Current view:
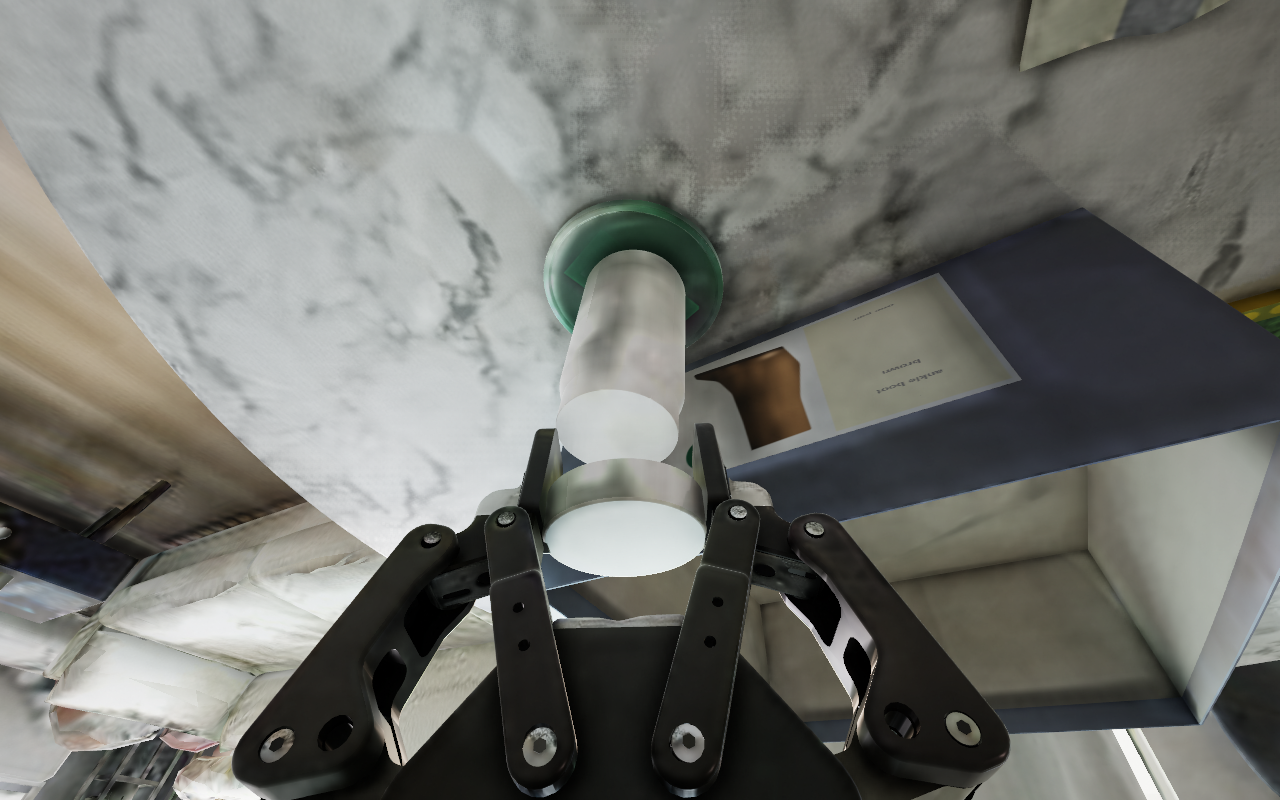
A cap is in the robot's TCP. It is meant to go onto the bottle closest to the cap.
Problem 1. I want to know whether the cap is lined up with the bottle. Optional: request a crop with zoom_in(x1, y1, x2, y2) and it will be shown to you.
zoom_in(520, 280, 790, 550)
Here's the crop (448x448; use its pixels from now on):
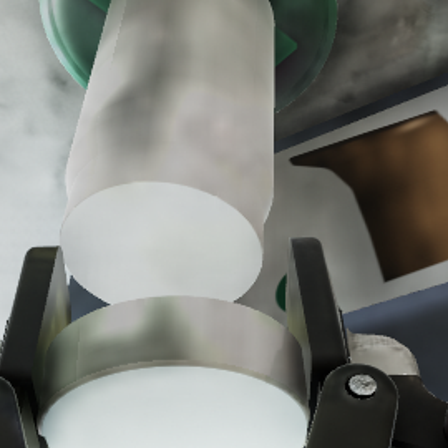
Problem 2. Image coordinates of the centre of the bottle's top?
(160, 255)
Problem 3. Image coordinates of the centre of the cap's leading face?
(174, 372)
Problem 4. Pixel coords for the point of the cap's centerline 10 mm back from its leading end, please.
(175, 420)
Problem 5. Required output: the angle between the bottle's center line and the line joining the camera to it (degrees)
49°
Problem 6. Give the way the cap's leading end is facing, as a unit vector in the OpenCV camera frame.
[-0.02, -0.73, 0.68]
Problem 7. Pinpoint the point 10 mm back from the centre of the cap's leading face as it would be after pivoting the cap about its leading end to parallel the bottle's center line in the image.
(170, 418)
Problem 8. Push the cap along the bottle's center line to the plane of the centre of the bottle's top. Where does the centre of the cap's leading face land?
(186, 262)
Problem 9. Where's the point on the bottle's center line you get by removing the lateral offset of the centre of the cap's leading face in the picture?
(145, 364)
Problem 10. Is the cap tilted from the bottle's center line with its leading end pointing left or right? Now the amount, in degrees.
left, 6°
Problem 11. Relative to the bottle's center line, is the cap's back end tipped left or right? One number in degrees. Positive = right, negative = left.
6
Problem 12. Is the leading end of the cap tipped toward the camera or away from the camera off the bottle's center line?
toward
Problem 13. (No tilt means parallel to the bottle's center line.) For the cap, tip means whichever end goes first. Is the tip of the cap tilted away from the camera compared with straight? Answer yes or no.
no
